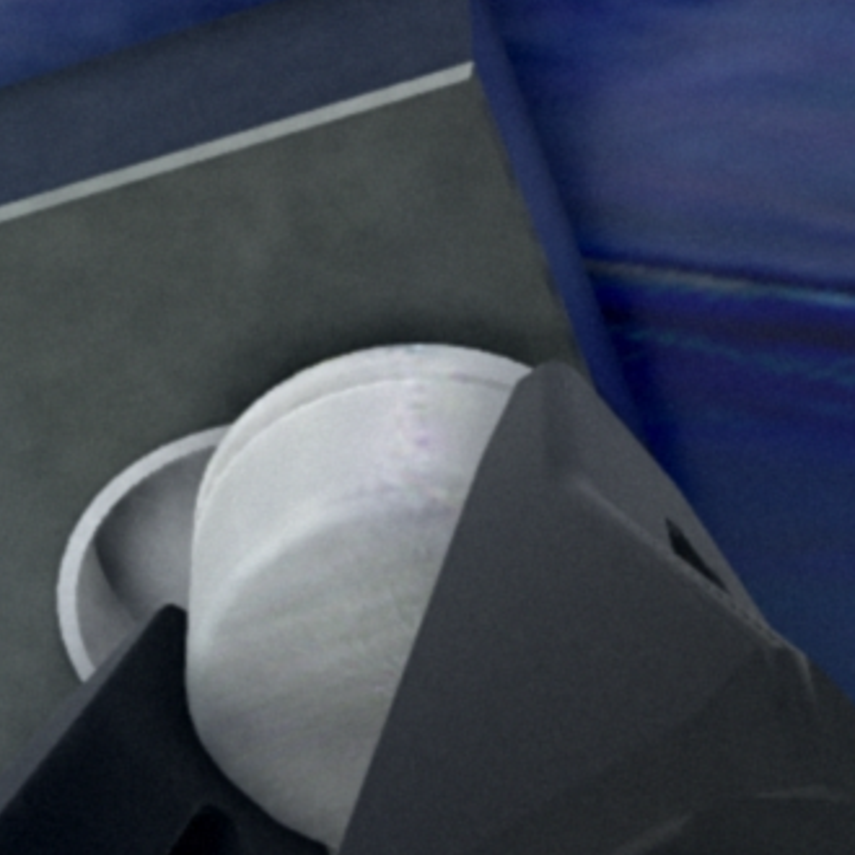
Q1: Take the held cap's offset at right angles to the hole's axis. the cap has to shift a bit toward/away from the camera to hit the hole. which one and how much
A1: away, 11.7 mm
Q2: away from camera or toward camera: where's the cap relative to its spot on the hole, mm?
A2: toward camera, 11.7 mm
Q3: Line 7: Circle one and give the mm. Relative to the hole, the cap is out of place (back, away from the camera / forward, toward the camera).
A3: Forward, toward the camera, 11.7 mm
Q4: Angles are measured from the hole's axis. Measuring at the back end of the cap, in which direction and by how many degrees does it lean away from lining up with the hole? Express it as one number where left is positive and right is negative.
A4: -1.7°
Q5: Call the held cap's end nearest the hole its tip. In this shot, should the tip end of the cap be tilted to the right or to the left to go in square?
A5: It should be tilted to the right.
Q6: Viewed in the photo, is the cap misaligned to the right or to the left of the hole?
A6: Right
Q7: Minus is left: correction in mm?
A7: -9.0 mm
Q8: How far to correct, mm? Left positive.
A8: 9.0 mm
